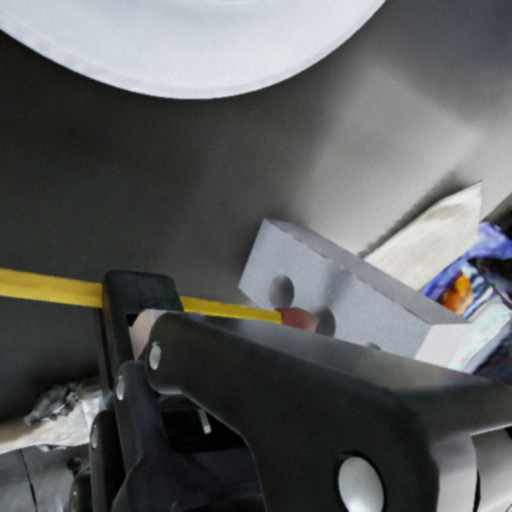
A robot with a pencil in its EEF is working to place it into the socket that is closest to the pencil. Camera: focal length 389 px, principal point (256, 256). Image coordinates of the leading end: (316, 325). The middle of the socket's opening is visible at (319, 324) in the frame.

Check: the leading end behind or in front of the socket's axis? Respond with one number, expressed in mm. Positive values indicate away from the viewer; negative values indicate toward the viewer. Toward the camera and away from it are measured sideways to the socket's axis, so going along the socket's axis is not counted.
-0.4
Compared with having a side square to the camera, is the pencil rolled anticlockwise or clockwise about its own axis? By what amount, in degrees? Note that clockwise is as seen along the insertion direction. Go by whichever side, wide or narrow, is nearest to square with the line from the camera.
28 deg clockwise
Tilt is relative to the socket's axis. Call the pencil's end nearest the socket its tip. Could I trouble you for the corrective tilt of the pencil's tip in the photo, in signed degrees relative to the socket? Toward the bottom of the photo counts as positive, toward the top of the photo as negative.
-7°
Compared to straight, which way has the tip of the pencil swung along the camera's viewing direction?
Toward the camera
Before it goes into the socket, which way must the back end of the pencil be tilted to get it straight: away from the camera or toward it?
The back end must be tilted 5° toward the camera.
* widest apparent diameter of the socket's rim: 42 px
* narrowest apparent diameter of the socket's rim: 32 px
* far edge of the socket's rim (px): (303, 325)
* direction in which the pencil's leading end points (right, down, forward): [0.82, 0.20, 0.54]
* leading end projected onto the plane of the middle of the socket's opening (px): (319, 325)
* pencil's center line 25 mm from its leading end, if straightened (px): (272, 326)
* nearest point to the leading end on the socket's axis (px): (315, 324)
